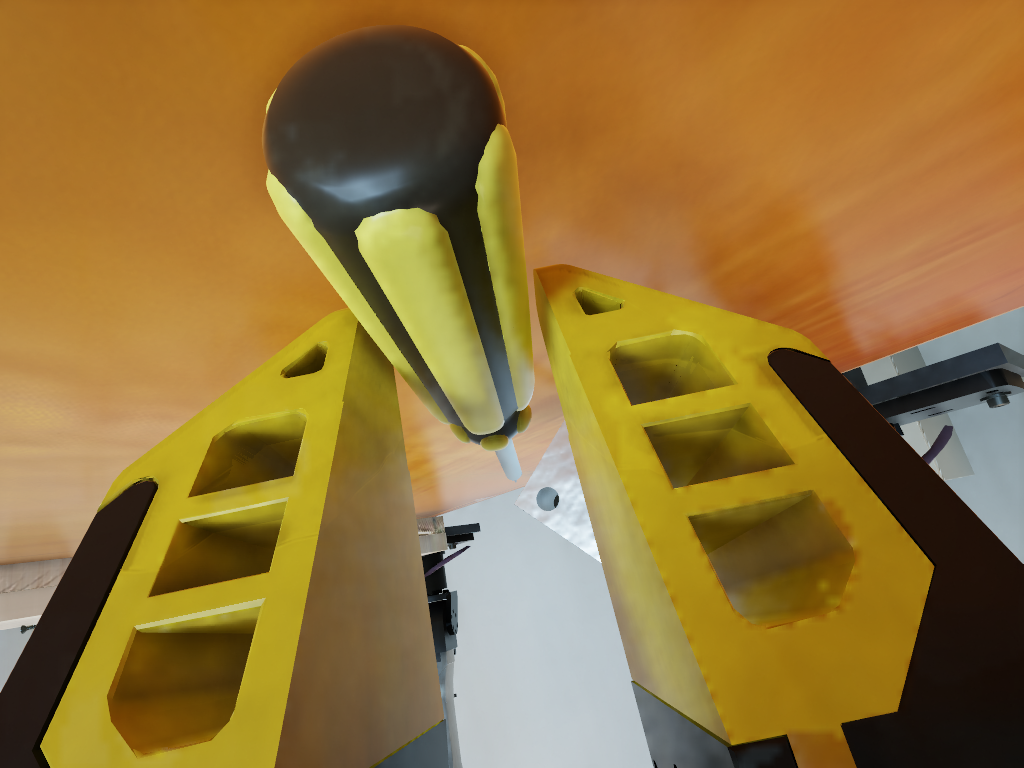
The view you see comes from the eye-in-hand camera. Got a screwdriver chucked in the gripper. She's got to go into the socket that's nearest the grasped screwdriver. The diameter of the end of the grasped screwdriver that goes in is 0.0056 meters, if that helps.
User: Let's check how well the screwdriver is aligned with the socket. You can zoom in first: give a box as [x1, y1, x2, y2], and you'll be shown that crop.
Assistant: [460, 440, 590, 570]
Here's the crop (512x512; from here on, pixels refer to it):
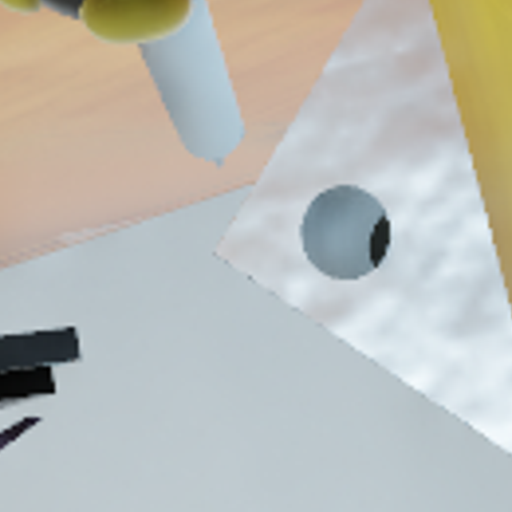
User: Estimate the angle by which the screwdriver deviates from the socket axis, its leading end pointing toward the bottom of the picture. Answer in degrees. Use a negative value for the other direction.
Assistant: 5.2
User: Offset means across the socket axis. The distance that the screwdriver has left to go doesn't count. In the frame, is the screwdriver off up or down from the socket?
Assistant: up
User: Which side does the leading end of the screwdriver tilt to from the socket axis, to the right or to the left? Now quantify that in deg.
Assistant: 12.7° left
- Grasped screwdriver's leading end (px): (220, 155)
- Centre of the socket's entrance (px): (345, 232)
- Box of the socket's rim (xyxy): [300, 184, 390, 279]
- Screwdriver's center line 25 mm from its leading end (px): (199, 98)
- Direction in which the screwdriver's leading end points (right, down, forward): [0.08, 0.34, 0.94]
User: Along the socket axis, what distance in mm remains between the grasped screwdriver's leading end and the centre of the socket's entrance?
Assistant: Can't tell exactly when looking along the axis: roughly 10 to 33 mm. A side view would settle it.
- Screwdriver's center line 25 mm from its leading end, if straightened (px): (132, 127)
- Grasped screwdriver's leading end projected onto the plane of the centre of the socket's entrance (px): (302, 180)
